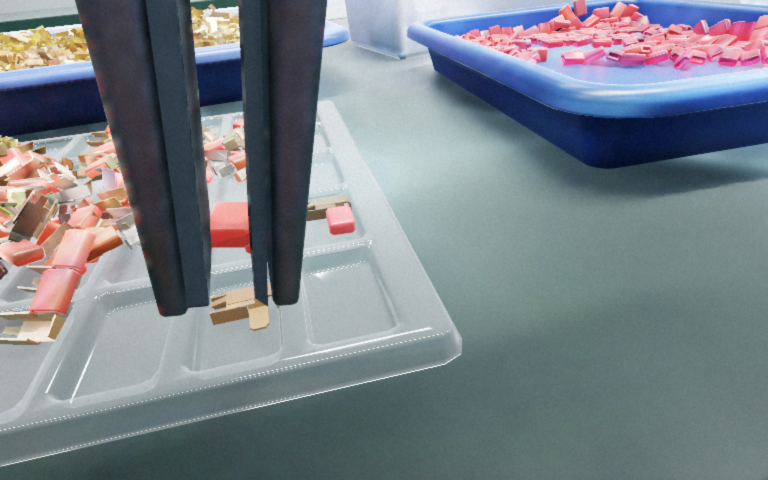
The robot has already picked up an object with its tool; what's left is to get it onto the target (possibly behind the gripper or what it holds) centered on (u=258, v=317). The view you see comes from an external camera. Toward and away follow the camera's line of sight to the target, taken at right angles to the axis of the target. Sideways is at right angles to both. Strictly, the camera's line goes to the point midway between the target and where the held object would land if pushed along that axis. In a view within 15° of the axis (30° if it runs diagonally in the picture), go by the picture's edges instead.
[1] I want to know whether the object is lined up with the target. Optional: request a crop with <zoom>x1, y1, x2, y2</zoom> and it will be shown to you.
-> <zoom>90, 170, 320, 400</zoom>
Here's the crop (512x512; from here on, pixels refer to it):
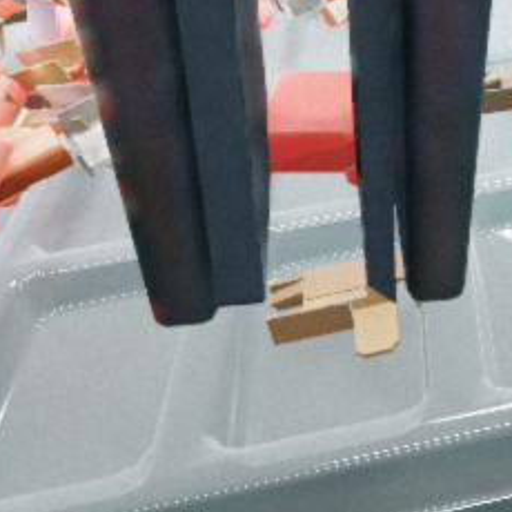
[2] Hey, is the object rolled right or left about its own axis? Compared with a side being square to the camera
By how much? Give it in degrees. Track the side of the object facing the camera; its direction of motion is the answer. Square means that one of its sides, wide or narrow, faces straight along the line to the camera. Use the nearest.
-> 8° left
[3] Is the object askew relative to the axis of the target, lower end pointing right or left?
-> Left
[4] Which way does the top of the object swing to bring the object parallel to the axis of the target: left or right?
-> Left
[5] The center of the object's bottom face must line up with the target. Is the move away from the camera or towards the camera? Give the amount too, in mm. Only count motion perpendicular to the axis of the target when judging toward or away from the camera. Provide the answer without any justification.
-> 5.8 mm away
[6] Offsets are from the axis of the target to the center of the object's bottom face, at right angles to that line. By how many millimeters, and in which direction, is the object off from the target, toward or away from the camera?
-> 5.8 mm toward the camera
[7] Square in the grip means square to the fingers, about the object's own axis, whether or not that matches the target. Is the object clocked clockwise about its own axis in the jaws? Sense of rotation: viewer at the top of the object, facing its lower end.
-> Yes
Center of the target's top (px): (375, 327)
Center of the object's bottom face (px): (316, 144)
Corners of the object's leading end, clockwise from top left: (277, 113), (368, 115), (358, 178), (256, 178)
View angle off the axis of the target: 53°
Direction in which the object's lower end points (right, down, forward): [-0.10, 0.86, 0.49]
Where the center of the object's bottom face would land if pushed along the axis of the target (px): (378, 363)
